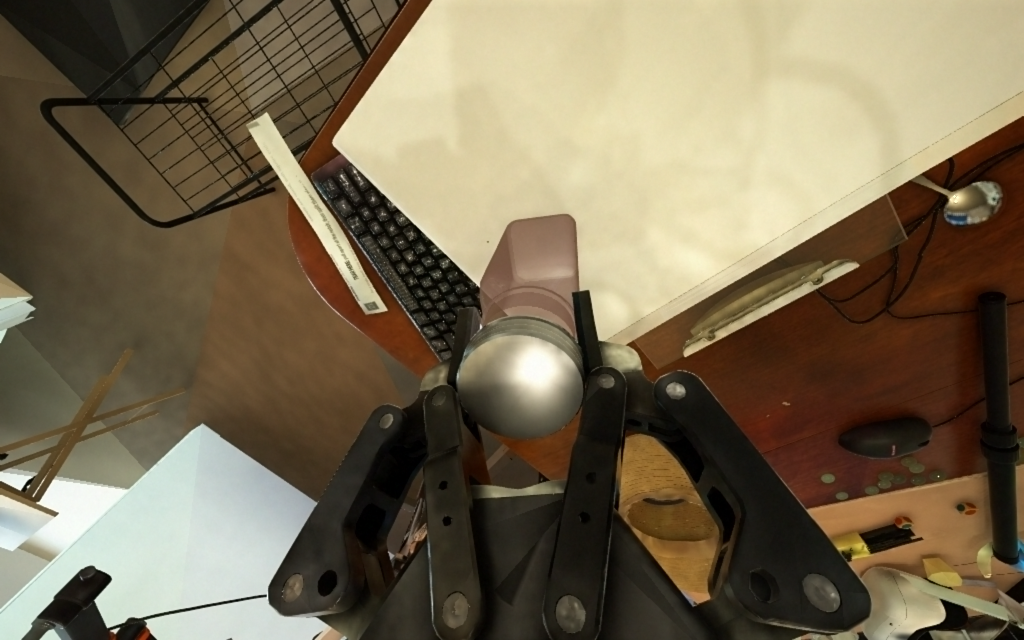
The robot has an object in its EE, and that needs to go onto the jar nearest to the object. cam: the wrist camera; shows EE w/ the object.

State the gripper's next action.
Tilt the object's tail end 7° to the far side, pivoting on its leading end. Move the object 1.7 mm to the near side. Then slide it straight on.
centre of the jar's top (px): [525, 349]
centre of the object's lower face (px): [523, 371]
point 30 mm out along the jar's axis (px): [519, 408]
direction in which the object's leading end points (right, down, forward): [0.10, -0.43, 0.90]

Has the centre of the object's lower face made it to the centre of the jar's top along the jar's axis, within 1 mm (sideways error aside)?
no
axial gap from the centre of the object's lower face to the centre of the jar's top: 10.6 mm
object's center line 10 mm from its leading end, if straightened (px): [521, 390]
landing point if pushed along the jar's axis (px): [525, 352]
